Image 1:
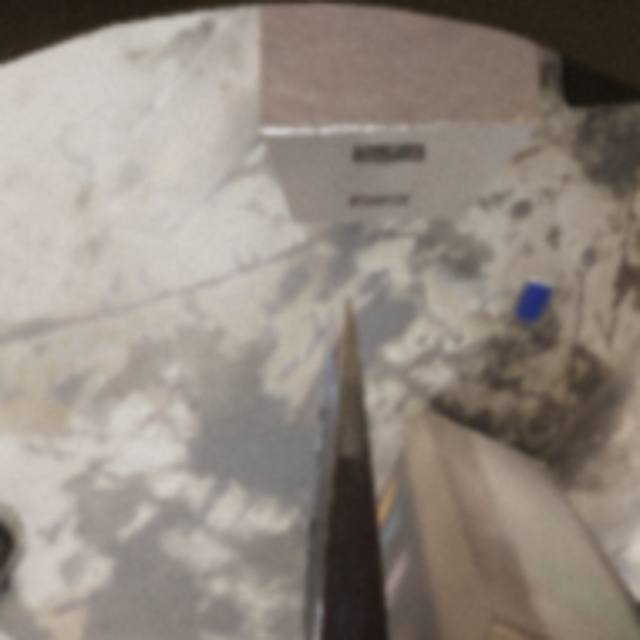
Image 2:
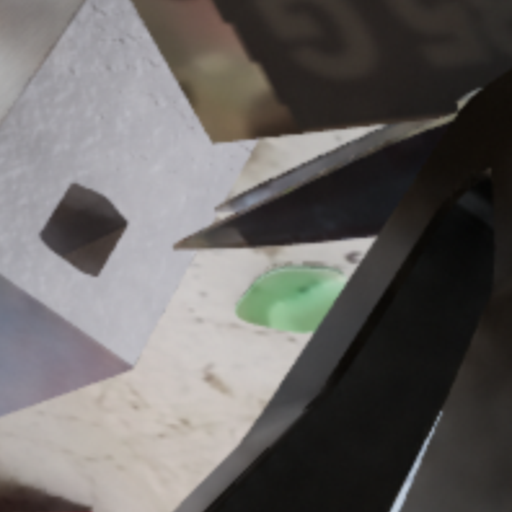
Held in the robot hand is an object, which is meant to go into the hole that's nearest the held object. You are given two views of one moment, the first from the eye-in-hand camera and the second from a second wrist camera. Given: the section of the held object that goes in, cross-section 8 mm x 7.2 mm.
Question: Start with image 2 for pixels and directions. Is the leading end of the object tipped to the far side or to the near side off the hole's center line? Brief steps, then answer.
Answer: Leading end at (196, 227)
30 mm back along its center line: (317, 197)
If it were straight, that would be at (334, 165)
The difference has a component of 27.2 px to the near side
At about 7.68 px/mm, that's 27.2 / 7.68 = 3.5 mm
Its rear end leans asin(3.5 / 30) = 7° that way, so its leading end points to the far side
Final answer: far side

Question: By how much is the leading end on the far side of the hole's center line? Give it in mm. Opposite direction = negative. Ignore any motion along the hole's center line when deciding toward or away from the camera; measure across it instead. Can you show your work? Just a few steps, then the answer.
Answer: Image 2: leading end at (196, 227), hole at (85, 228)
Image 1: leading end at (339, 304), hole at (390, 154)
Let g be the gap along the axis, d the offset away from image 2's camera, and s the offset downward in image 2
s ≈ 5.8 mm
In image 2 it looks 11.4 mm out along the axis: 0.48 g + 0.88 d - 0.02 s = 11.4
In image 1 it looks 17.2 mm out along the axis: 0.97 g + 0.19 d - 0.14 s = 17.2
Solving: g = 17.9 mm, d = 3.3 mm
Final answer: 3.3

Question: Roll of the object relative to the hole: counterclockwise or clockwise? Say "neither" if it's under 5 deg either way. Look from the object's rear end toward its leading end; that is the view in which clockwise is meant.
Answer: clockwise

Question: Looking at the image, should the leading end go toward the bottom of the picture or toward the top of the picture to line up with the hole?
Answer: up

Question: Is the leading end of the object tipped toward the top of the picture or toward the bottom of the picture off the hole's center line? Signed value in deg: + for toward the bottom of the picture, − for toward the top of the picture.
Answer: -4
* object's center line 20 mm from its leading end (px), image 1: (342, 475)
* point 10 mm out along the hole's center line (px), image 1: (394, 236)
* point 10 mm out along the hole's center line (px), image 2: (122, 209)
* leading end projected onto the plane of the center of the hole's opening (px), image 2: (126, 259)
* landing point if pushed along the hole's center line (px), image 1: (335, 155)

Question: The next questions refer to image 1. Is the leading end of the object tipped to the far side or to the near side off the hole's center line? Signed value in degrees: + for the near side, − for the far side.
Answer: -8
